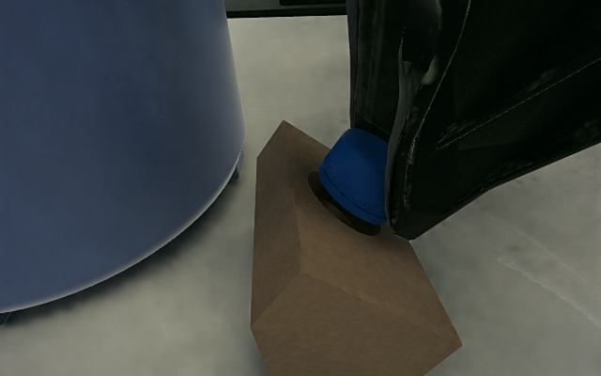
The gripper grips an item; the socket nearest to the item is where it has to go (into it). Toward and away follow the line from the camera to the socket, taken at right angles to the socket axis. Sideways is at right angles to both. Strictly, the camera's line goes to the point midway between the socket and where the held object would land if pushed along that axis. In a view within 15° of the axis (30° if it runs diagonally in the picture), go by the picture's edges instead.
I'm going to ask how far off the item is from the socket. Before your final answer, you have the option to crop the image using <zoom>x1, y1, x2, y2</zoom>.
<zoom>260, 110, 420, 270</zoom>
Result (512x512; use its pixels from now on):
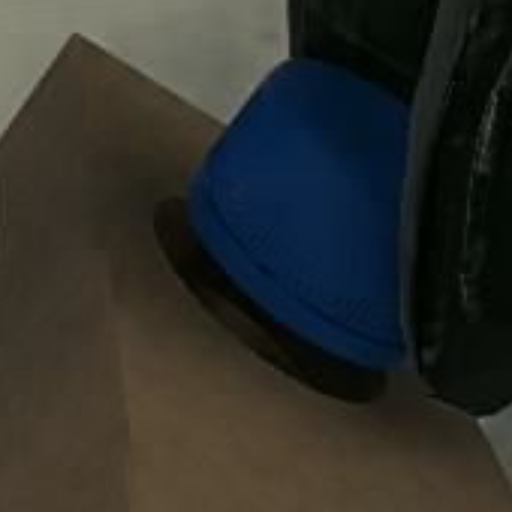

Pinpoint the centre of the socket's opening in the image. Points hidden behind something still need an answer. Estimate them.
[272, 295]

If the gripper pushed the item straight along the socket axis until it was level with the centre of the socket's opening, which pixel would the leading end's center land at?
[276, 297]

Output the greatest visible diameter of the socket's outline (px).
296

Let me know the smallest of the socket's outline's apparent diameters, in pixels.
100

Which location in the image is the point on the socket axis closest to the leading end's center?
[302, 260]

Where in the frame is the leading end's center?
[306, 262]

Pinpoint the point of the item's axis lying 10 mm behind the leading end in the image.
[366, 189]

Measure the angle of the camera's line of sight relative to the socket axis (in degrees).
70.3

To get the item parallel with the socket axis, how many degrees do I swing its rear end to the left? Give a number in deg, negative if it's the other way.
-1.5

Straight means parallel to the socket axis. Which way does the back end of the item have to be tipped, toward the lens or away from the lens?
Away from the lens

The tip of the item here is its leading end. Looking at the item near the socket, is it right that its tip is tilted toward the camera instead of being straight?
No

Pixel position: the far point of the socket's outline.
[301, 261]
